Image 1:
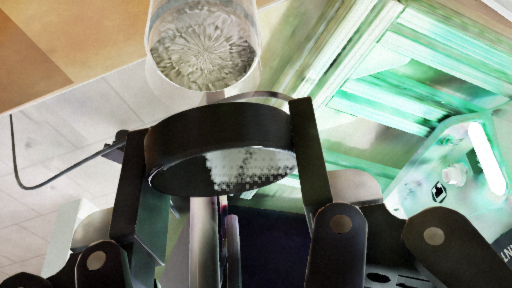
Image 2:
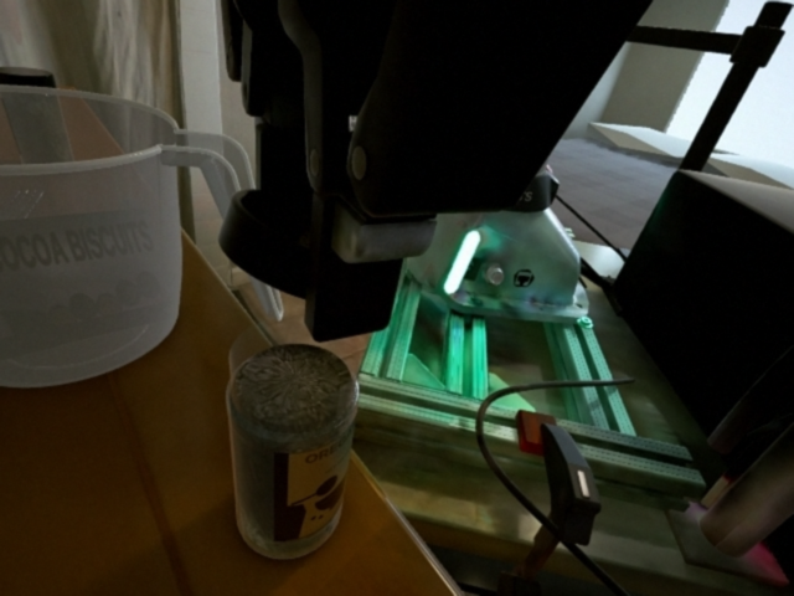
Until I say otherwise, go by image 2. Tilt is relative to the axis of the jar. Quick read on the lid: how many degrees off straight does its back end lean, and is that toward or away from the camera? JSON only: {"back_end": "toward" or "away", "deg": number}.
{"back_end": "away", "deg": 7.4}

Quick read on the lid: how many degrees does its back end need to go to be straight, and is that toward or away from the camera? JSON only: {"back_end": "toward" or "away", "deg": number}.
{"back_end": "toward", "deg": 7.4}

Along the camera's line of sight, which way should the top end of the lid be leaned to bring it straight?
Toward the camera

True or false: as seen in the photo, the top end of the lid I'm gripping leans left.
False

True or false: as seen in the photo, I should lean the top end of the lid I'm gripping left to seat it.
True

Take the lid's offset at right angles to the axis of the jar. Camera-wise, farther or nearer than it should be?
Farther
